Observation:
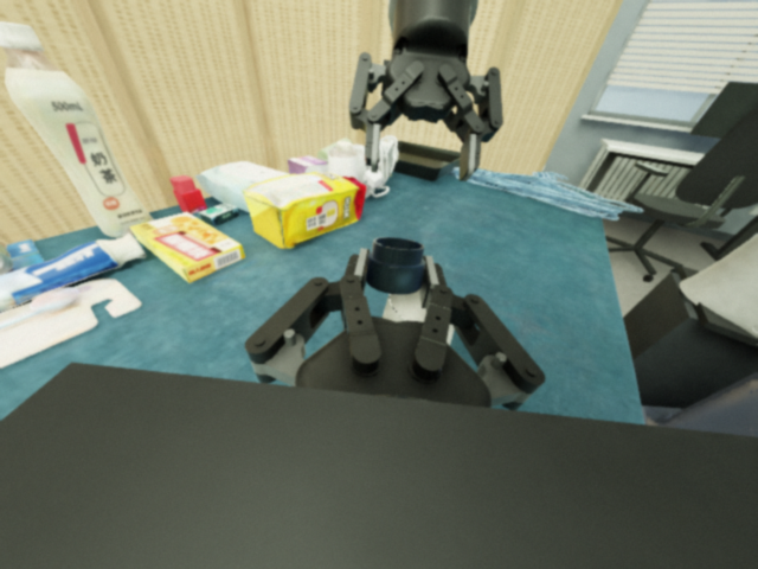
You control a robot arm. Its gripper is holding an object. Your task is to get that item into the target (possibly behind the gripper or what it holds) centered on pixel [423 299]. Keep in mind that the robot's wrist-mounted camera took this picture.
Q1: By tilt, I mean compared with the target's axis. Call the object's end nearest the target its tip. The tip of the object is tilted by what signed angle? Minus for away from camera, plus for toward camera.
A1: +17°
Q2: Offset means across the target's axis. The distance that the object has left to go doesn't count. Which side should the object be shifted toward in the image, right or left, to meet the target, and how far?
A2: Right, 25.0 mm
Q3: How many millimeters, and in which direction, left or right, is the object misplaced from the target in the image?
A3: 25.0 mm, left
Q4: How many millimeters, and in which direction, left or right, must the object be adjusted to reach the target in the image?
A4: 25.0 mm, right
